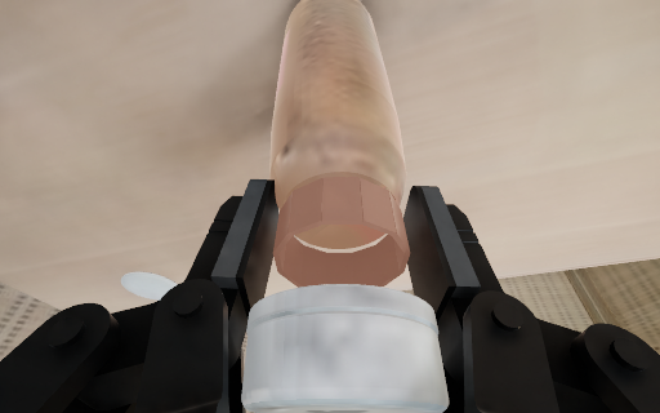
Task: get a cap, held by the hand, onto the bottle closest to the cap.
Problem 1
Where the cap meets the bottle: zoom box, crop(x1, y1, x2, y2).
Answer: crop(130, 63, 480, 413)
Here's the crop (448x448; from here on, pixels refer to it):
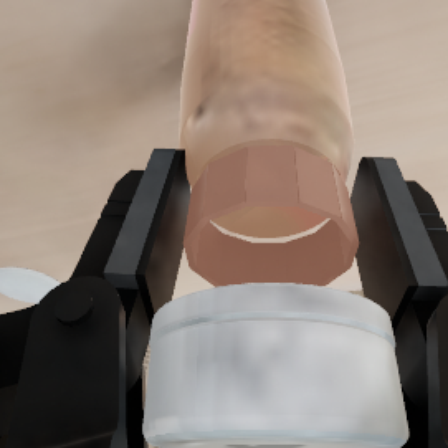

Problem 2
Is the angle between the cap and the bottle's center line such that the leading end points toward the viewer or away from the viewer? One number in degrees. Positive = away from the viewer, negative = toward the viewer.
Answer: -6

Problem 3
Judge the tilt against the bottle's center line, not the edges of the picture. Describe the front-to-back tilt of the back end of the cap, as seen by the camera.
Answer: Leaning away from the camera
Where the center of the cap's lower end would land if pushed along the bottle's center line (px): (269, 258)
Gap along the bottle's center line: 14.6 mm
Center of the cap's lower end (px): (270, 328)
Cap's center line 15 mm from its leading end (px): (271, 428)
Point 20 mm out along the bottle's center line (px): (271, 359)
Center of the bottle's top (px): (270, 256)

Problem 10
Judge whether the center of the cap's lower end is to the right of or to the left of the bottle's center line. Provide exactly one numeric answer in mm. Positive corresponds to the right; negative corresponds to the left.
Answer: -0.2
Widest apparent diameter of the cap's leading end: 238 px
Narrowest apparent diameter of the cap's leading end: 77 px
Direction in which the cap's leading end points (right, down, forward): [0.01, -0.79, 0.61]
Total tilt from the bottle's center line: 6°
